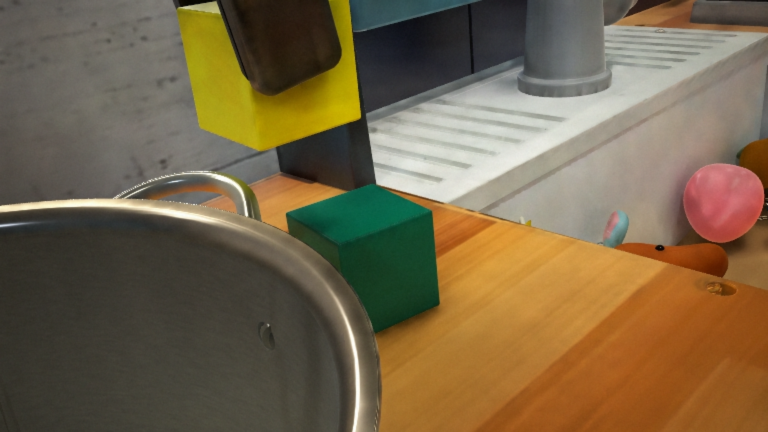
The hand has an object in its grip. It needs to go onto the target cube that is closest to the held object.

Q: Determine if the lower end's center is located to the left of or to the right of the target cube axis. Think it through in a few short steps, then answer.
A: Lower end at [279, 124], target cube at [357, 211]
Gap along the axis ≈ 28.6 mm
Pushed straight on, it lands at [296, 230]
Its miss has a component of 62.5 px to the left
Scale that way ≈ 3.8 px/mm
Offset = 62.5 / 3.8 = 16.4 mm
Final answer: Left

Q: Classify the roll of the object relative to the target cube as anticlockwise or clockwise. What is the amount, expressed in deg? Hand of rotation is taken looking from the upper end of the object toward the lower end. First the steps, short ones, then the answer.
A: Across its lower end, its midline runs from [227, 140] to [327, 109]
Matched to the target cube, that would run from [224, 138] to [330, 110]
So it's rolled about 6° anticlockwise
Final answer: 6 degrees anticlockwise

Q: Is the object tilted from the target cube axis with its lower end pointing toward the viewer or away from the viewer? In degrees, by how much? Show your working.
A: Lower end at [279, 124]
10 mm back along its center line: [273, 83]
If it were straight, that would be at [273, 83]
The difference has a component of 0.2 px toward the viewer
At about 0.94 px/mm, that's 0.2 / 0.94 = 0.2 mm
Its upper end leans asin(0.2 / 10) = 1° that way, so its lower end points away from the viewer
Final answer: 1 degree away

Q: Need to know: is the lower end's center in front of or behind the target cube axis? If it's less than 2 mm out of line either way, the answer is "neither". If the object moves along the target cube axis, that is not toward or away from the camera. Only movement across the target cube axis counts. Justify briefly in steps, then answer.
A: Lower end at [279, 124], target cube at [357, 211]
Gap along the axis ≈ 28.6 mm
Pushed straight on, it lands at [296, 230]
Its miss has a component of 10.6 px toward the viewer
Scale that way ≈ 1.5 px/mm
Offset = 10.6 / 1.5 = 7.1 mm
Final answer: In front

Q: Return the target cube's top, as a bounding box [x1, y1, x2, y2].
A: [283, 182, 434, 245]

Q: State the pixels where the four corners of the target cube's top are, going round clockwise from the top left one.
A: [283, 212], [372, 182], [434, 209], [338, 245]

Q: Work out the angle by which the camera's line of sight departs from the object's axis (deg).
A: 74

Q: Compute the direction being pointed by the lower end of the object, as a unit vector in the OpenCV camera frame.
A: [0.09, 0.91, 0.41]

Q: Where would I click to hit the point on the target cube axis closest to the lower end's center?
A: [344, 107]

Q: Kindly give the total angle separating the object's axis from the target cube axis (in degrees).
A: 1
